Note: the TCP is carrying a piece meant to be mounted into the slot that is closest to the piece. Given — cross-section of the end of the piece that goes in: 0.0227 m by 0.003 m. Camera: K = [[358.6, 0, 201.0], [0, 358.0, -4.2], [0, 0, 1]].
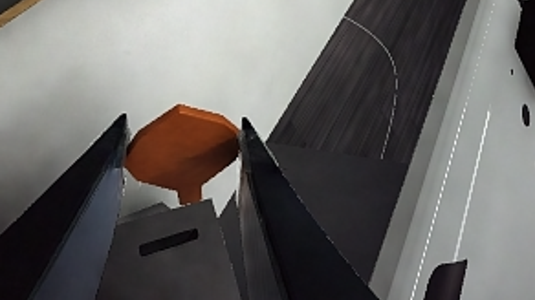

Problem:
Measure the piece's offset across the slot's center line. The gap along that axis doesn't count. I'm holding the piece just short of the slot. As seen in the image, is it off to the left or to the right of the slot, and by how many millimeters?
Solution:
To the right, 1.6 mm
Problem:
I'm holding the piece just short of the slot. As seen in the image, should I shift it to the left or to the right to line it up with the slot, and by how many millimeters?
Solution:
To the left, 1.6 mm
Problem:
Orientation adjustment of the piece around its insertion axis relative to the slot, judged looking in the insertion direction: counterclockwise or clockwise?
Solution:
counterclockwise
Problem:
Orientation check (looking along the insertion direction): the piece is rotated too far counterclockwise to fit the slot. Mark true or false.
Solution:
False
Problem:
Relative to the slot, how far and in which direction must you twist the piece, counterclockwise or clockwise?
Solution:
Twist it 7° counterclockwise.
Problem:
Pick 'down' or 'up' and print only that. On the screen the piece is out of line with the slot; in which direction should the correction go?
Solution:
down
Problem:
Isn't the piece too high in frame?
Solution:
Yes
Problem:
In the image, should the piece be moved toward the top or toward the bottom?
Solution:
Bottom
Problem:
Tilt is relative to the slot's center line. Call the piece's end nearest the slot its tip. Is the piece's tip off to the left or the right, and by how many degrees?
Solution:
The right, 15°
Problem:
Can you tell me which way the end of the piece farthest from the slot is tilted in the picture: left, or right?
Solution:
Left
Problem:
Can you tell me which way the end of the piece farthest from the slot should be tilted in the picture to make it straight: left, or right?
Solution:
Right
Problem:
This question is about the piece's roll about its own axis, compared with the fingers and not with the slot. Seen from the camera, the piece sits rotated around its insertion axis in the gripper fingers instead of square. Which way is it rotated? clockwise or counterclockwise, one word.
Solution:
counterclockwise
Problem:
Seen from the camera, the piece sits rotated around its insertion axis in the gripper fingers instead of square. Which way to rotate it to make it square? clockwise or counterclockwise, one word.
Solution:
clockwise
